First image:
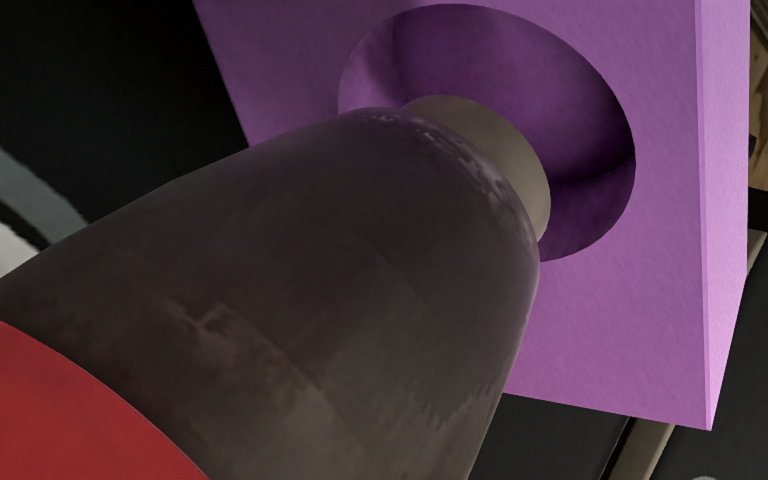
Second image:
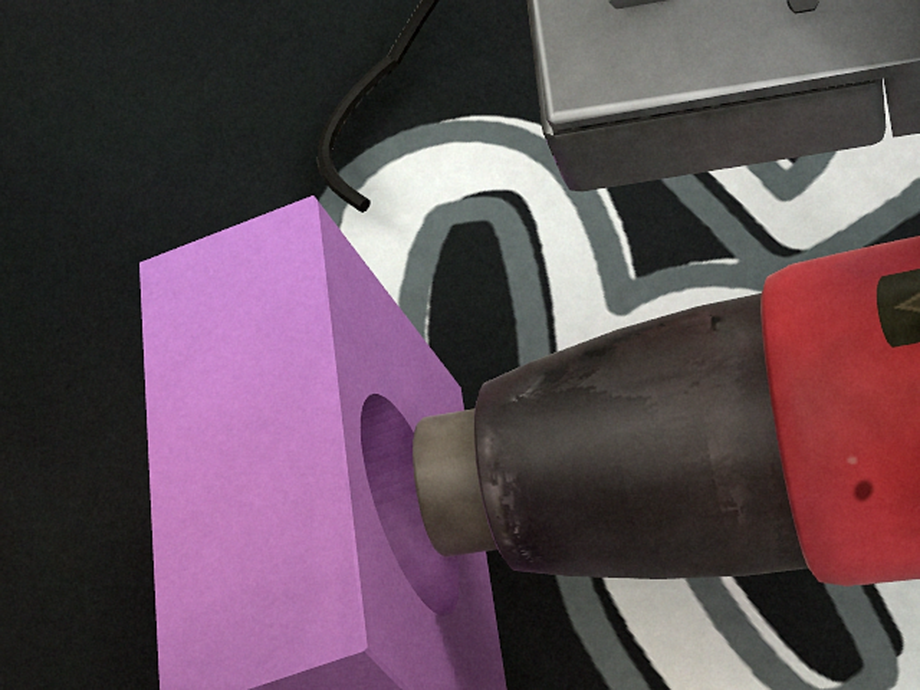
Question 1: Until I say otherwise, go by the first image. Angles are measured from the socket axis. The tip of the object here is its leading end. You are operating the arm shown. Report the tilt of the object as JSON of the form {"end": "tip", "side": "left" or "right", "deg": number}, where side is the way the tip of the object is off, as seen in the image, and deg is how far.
{"end": "tip", "side": "right", "deg": 10}
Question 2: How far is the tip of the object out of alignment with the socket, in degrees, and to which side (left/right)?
10 degrees, right
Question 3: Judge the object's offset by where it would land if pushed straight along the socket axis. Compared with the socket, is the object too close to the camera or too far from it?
Too far
